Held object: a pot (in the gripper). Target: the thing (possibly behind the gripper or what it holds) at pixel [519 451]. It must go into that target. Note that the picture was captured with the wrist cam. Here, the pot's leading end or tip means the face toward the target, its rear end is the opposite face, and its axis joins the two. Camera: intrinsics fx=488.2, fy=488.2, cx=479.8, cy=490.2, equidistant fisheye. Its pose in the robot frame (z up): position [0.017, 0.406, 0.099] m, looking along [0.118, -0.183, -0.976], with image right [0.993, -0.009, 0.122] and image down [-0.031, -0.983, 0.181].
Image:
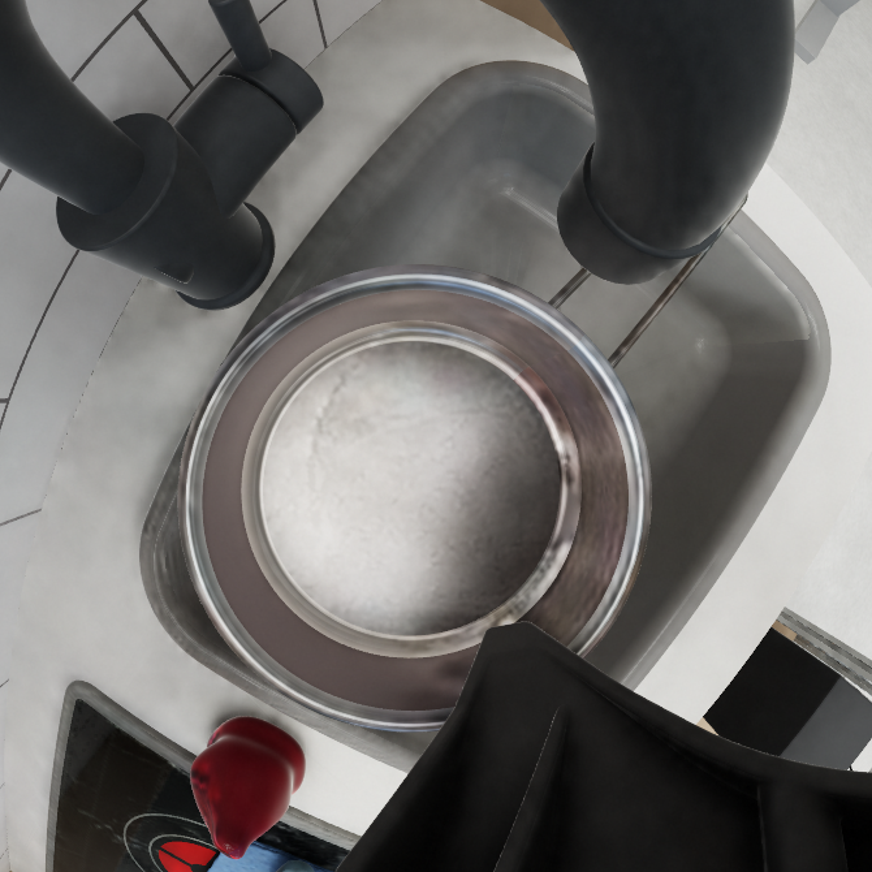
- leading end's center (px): (413, 495)
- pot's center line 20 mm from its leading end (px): (419, 512)
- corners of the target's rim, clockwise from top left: (505, 51), (837, 337), (515, 801), (135, 599)
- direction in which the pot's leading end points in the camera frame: [-0.19, -0.16, 0.97]
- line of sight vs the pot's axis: 11°
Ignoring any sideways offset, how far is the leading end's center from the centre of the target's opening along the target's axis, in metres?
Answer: Can't tell exactly from nearly end-on: about 0.0080 to 0.0240 m. A look from the side would help.
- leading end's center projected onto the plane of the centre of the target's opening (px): (414, 482)
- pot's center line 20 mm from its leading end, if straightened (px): (412, 513)
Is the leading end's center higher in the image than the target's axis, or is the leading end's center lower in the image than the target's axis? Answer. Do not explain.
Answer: lower
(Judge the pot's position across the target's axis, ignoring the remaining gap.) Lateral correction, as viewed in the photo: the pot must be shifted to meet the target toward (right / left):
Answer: Right
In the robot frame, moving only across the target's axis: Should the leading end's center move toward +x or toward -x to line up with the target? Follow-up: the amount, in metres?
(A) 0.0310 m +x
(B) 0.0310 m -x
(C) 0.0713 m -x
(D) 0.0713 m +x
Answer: A
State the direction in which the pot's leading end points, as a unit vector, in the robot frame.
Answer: [-0.07, -0.01, -1.00]
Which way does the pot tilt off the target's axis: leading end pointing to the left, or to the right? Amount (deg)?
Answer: 4° left
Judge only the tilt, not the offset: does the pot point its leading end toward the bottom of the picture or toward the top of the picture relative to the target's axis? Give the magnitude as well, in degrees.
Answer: 1° down
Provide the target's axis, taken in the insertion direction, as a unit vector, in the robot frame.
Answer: [0.00, 0.00, -1.00]
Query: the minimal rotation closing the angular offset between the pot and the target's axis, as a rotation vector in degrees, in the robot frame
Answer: [1, -4, 0]
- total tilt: 4°
